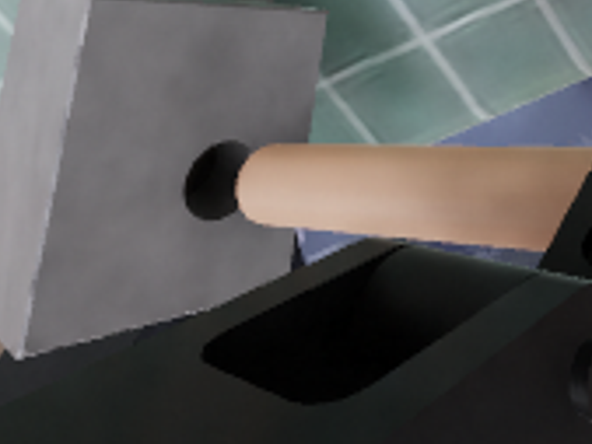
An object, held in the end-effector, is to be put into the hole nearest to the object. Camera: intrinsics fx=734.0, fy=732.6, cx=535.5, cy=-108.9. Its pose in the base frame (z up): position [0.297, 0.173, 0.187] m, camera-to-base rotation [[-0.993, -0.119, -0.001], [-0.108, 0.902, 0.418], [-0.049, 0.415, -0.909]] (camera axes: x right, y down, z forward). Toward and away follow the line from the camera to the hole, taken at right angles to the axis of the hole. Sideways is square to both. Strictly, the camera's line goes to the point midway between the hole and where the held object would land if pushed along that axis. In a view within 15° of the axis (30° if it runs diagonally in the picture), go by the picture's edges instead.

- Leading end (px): (261, 182)
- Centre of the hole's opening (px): (222, 180)
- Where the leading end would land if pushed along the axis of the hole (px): (231, 169)

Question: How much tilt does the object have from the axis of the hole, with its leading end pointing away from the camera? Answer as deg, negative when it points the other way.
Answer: -1

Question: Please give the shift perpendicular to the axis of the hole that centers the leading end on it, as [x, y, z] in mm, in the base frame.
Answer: [1.2, 0.9, 2.4]

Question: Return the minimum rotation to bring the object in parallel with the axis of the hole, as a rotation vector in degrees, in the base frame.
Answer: [-7, 9, -3]

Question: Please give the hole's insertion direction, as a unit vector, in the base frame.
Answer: [0.77, 0.36, -0.53]
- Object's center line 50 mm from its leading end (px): (445, 192)

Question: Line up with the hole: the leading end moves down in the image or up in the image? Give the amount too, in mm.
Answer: Down, 2.6 mm

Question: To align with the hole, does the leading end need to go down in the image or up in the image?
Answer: Down

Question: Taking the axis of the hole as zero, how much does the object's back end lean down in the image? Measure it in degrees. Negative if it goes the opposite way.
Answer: -12

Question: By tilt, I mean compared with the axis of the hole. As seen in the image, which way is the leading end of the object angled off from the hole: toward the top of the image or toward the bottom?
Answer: bottom
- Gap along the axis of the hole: 12.3 mm
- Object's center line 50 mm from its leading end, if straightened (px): (422, 251)
